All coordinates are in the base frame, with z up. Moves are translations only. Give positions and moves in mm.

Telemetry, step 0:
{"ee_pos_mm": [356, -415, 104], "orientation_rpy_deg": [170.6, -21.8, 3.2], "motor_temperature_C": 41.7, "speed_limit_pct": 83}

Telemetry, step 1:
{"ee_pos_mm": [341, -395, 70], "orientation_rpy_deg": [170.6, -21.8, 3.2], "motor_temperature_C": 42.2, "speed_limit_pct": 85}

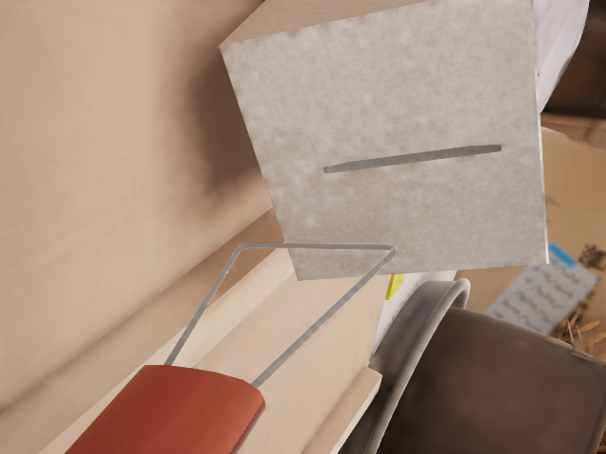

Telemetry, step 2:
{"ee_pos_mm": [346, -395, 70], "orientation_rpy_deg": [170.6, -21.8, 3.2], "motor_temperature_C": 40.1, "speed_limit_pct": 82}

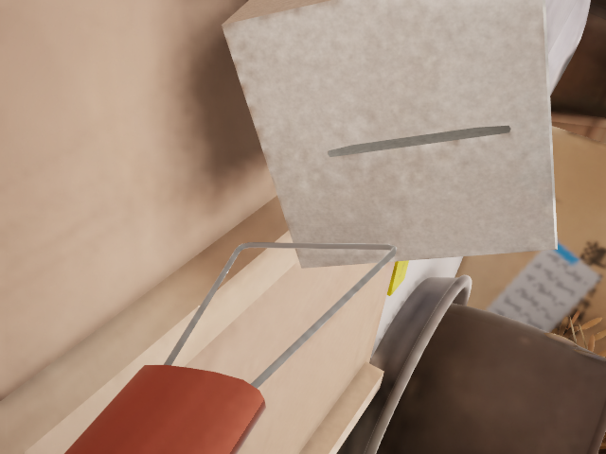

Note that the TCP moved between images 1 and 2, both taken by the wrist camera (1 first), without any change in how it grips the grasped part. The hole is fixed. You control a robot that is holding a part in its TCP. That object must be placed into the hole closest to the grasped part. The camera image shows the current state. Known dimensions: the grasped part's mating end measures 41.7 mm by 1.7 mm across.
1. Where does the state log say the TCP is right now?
[346, -395, 70]
